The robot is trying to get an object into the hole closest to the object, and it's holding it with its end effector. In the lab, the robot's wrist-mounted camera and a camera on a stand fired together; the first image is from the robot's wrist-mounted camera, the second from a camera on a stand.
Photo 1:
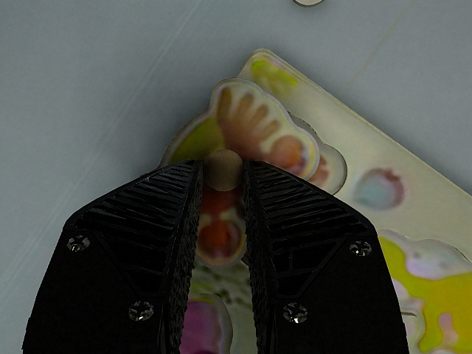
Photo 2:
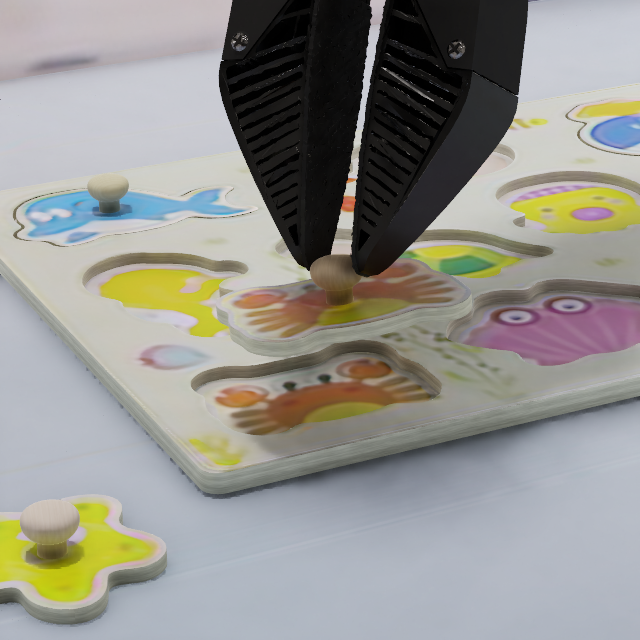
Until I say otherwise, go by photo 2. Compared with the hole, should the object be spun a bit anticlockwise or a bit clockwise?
anticlockwise
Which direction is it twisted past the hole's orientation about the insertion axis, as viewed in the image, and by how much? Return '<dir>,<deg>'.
clockwise,3
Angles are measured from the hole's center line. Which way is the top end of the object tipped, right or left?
It's tipped left.
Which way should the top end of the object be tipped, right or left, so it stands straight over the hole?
It should be tipped right.
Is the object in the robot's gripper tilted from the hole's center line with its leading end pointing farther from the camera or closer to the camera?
closer
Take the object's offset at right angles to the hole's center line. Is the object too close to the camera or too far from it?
Too close
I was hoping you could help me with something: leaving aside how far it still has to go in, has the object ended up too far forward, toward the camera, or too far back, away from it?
forward
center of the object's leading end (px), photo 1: [226, 174]
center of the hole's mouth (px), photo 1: [266, 191]
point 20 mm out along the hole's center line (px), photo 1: [266, 197]
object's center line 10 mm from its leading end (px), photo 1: [227, 176]
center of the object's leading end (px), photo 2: [341, 311]
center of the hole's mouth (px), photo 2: [314, 384]
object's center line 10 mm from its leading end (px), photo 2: [337, 273]
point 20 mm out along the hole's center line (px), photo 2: [312, 313]
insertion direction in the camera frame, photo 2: [0.03, 0.92, 0.39]
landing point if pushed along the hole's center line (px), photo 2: [344, 406]
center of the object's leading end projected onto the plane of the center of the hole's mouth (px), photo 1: [232, 170]
